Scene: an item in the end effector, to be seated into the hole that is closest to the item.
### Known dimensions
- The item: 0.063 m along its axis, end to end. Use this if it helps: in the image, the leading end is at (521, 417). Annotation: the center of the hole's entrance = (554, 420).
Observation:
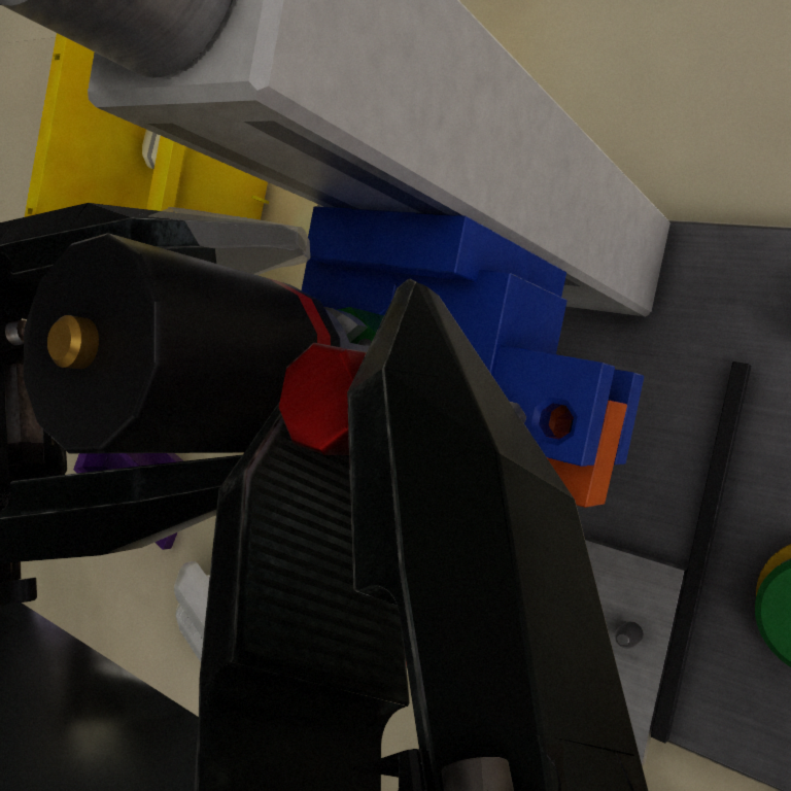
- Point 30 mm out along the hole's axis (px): (491, 414)
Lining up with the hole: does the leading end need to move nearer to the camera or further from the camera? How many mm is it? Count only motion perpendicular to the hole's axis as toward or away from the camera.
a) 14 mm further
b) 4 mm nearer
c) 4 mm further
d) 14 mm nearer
b
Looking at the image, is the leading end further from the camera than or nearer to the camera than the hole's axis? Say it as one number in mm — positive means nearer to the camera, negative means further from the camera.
-4
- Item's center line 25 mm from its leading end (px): (457, 411)
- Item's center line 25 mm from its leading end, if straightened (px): (464, 412)
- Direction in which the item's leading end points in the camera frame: [0.60, 0.07, 0.80]
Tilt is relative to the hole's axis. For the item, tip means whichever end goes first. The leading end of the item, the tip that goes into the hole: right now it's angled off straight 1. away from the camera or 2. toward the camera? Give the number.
2
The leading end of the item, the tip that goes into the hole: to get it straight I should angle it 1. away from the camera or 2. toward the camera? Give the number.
1
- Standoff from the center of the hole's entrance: 7 mm
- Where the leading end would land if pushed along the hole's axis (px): (535, 419)
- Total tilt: 3°
